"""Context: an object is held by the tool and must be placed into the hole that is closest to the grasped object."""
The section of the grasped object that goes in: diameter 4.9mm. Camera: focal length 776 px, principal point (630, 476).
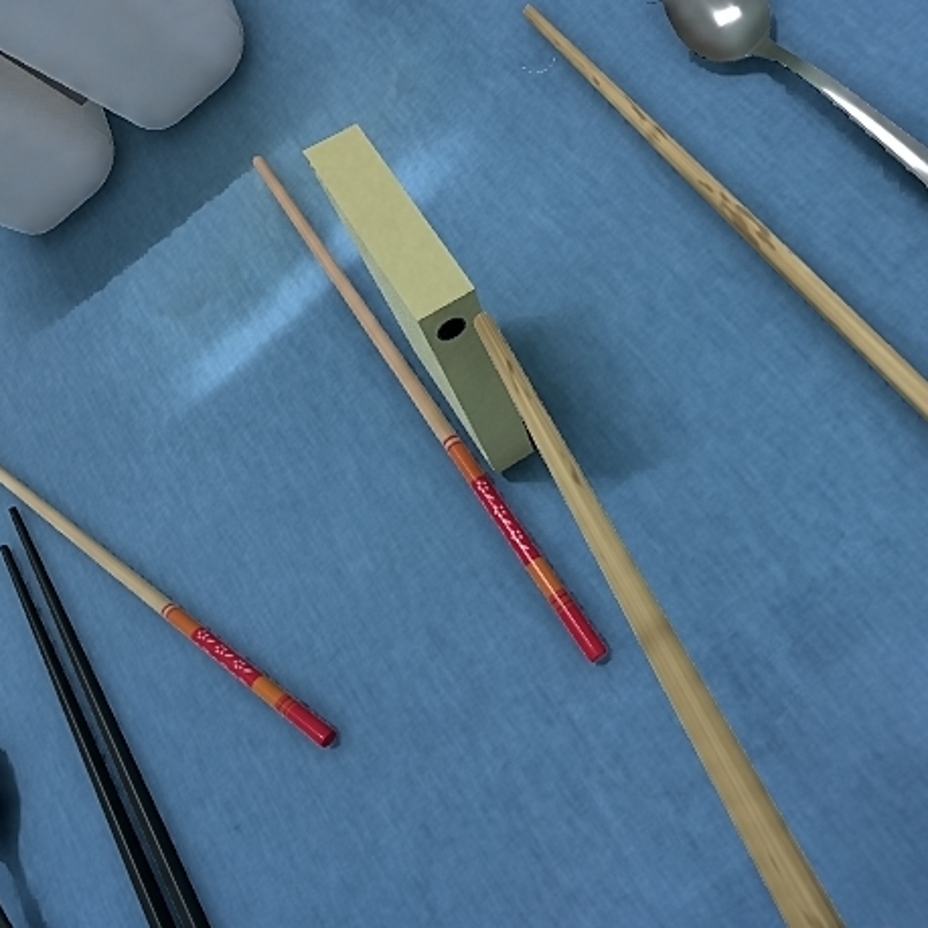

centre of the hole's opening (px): (451, 329)
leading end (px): (481, 318)
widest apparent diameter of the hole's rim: 27 px
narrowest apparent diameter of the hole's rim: 16 px
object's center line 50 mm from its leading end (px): (588, 512)
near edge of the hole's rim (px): (446, 322)
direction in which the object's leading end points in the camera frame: [-0.46, -0.77, 0.44]
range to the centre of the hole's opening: 17.6 cm
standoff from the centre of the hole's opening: 7.8 mm

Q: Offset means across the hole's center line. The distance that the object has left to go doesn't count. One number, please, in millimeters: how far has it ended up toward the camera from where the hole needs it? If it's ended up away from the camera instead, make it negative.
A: +8.8 mm

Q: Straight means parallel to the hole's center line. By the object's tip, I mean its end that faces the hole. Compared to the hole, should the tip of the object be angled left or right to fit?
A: Left.

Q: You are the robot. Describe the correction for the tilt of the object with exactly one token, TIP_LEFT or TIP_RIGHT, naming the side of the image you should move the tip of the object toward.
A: TIP_LEFT

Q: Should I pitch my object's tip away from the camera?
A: No.

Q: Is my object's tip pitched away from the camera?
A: Yes.
